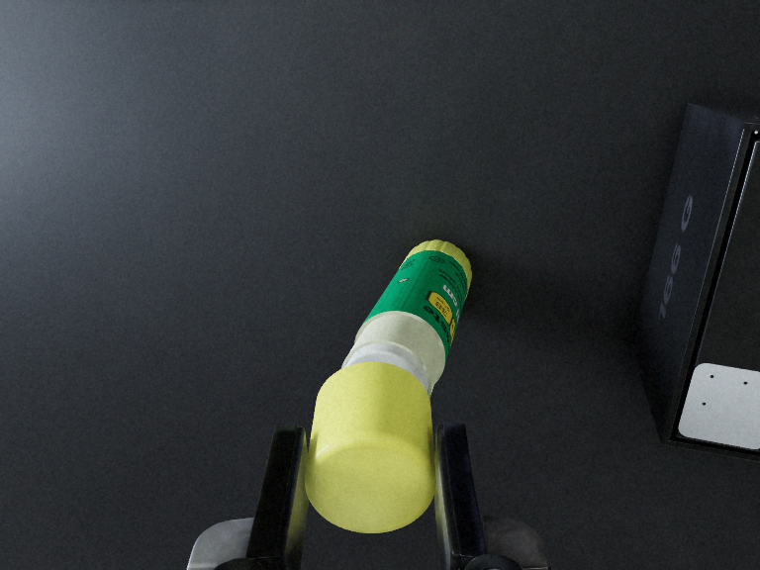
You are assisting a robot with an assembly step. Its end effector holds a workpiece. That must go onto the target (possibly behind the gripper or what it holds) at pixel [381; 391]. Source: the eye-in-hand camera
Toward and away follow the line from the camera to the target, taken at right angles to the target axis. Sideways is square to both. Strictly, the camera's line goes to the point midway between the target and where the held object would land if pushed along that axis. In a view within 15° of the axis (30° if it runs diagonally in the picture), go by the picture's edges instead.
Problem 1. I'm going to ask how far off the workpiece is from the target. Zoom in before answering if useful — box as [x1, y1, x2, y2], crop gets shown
[220, 300, 480, 560]
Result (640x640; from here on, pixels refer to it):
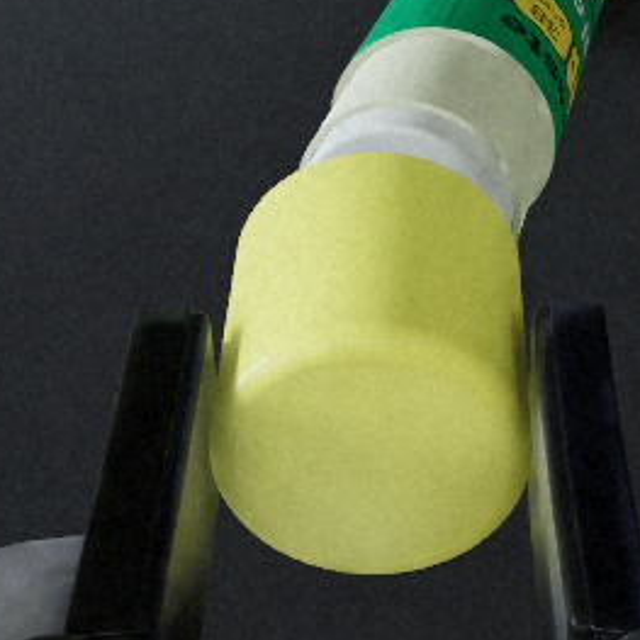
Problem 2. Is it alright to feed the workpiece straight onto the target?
No. Swing the workpiece's back end 14° to the left and 3° nearer to the camera, pivoting on its leading end. Then guide it straight on.
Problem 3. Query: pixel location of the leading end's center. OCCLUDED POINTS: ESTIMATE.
[377, 269]
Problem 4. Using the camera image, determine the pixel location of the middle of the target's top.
[397, 225]
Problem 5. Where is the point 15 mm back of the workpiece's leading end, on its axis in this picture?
[373, 362]
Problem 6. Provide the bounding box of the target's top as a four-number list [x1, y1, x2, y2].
[292, 125, 505, 322]
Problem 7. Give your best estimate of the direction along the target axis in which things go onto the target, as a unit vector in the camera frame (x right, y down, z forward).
[0.22, -0.32, 0.92]
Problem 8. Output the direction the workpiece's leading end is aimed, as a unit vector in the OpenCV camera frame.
[0.02, -0.46, 0.89]
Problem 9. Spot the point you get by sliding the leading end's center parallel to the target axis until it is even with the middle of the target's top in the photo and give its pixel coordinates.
[397, 226]
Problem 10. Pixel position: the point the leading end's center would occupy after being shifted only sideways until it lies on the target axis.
[377, 268]
